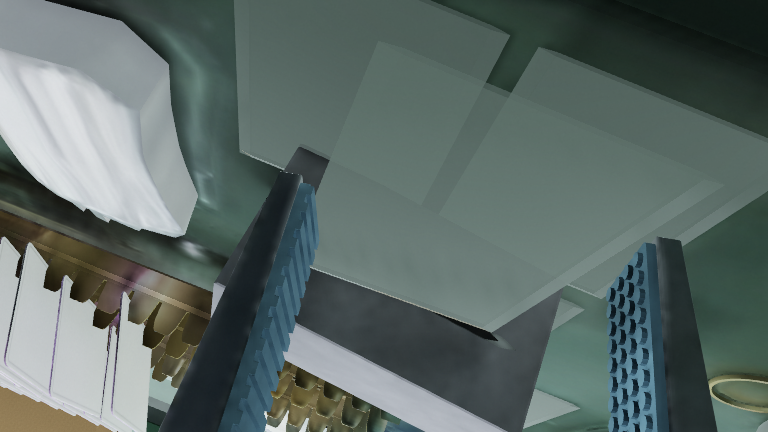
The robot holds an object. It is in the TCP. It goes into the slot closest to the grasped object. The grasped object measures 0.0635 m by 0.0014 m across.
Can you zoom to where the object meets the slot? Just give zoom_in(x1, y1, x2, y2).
zoom_in(250, 32, 650, 432)
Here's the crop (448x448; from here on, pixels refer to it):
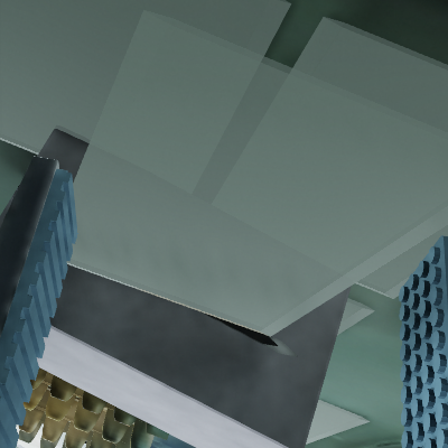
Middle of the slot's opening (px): (171, 290)
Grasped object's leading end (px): (159, 296)
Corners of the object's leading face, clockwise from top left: (48, 255), (267, 333), (266, 336), (46, 258)
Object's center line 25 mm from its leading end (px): (192, 261)
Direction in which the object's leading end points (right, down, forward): [-0.29, 0.44, 0.85]
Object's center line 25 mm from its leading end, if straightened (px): (191, 265)
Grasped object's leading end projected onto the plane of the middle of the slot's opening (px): (158, 298)
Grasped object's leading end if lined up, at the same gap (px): (172, 288)
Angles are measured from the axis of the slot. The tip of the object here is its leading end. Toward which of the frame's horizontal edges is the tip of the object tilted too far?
Toward the bottom edge
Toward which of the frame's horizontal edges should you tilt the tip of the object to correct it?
Toward the top edge
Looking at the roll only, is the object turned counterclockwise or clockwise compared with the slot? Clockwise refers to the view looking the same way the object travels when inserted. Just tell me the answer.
Counterclockwise
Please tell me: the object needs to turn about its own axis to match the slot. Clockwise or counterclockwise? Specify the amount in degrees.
9° clockwise
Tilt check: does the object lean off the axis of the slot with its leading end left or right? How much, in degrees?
1° left
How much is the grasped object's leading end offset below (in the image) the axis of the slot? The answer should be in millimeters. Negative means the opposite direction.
3
